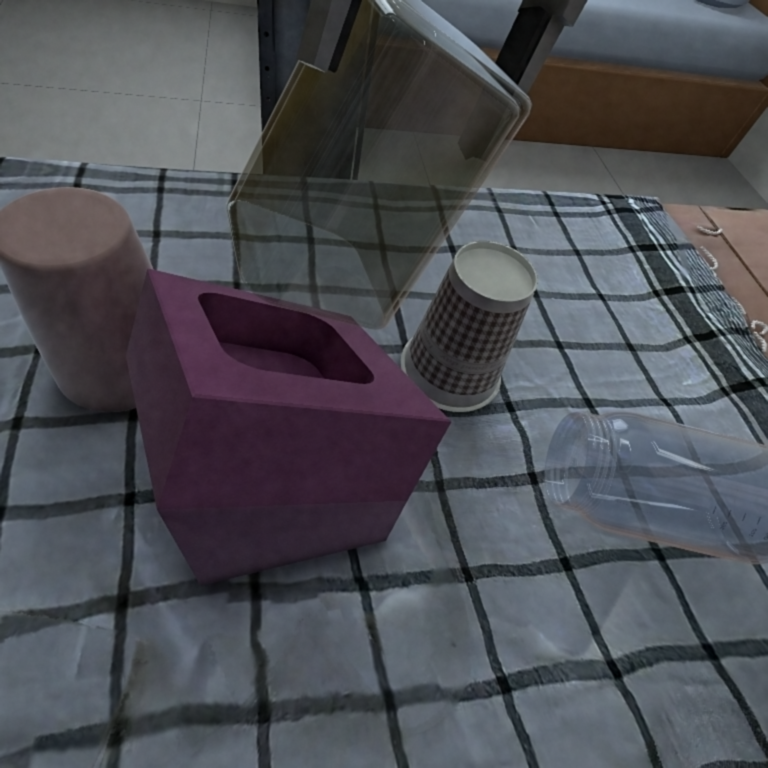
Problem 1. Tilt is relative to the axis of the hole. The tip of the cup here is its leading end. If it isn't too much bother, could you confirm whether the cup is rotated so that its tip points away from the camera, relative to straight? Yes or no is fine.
Yes
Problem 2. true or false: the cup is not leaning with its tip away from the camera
false
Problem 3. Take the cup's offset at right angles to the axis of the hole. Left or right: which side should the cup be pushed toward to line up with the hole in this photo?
right
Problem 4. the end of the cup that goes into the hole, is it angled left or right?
left
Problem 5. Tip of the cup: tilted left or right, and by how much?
Left by 9°
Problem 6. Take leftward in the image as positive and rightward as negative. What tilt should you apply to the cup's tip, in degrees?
-9°
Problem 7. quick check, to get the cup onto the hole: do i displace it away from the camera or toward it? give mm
away from the camera, 7.8 mm
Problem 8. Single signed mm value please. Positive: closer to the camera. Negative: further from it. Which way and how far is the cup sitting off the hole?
7.8
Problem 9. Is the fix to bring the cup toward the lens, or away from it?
Away from the lens, 7.8 mm.
